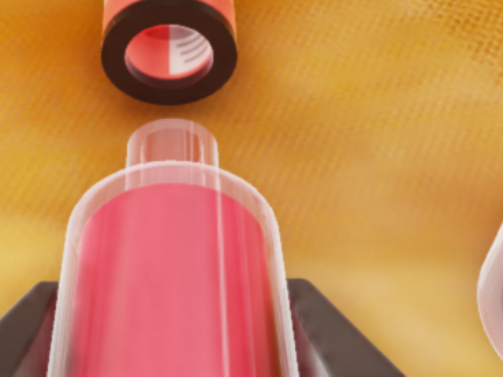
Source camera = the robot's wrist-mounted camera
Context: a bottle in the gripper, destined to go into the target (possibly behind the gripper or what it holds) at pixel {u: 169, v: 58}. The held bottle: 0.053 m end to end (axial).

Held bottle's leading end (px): x=172, y=149
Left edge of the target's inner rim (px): x=124, y=58
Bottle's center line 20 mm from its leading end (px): x=172, y=267
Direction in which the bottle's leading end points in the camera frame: [0.01, -0.67, 0.74]
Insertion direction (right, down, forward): [0.01, -0.67, 0.74]
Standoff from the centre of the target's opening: 17.7 mm
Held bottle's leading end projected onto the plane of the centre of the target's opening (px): x=171, y=65
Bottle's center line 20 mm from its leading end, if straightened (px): x=173, y=267
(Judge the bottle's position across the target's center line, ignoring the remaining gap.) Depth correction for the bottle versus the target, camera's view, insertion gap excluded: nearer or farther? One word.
nearer
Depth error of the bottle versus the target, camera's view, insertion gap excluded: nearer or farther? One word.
farther
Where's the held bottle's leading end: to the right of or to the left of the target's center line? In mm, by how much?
0.4 mm right
